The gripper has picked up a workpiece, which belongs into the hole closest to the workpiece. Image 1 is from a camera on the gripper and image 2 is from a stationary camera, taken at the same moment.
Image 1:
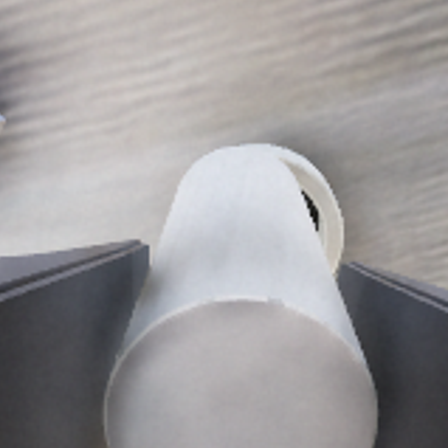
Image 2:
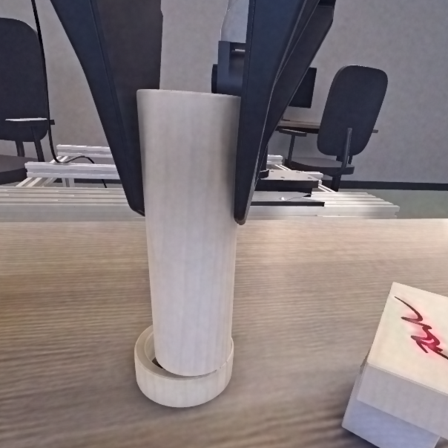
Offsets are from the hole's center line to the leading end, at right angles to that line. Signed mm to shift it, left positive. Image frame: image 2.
3 mm
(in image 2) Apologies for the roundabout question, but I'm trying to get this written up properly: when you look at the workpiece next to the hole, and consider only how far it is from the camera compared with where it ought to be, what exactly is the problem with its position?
It's too close to the camera
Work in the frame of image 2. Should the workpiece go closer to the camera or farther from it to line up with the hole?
Farther
